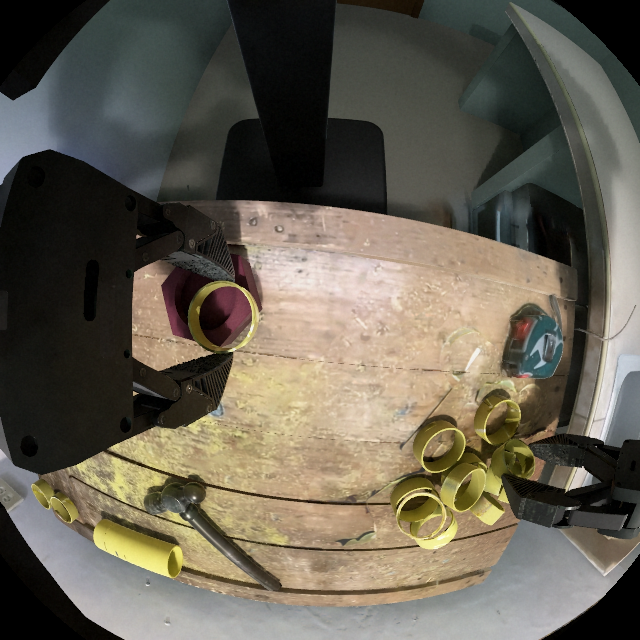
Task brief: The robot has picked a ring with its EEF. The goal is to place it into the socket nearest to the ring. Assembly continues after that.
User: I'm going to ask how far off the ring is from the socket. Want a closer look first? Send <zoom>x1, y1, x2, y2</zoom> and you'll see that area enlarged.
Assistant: <zoom>110, 230, 320, 440</zoom>
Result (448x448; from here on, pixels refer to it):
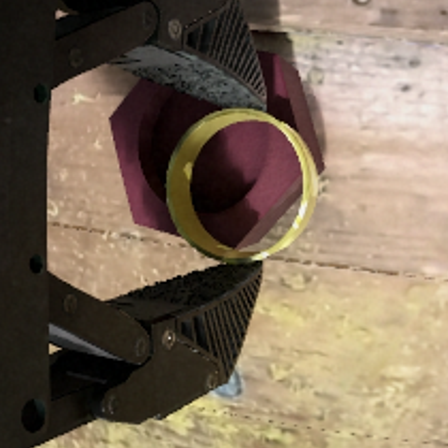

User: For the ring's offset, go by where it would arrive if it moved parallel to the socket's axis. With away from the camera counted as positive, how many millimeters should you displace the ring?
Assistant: 23.5 mm
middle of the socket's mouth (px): (200, 140)
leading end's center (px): (250, 185)
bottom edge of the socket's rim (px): (194, 215)
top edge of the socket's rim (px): (209, 66)
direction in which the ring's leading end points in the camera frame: [-0.08, 0.00, 1.00]
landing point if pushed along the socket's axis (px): (253, 185)
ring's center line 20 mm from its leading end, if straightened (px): (231, 186)
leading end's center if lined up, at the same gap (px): (195, 139)
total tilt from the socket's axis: 3°
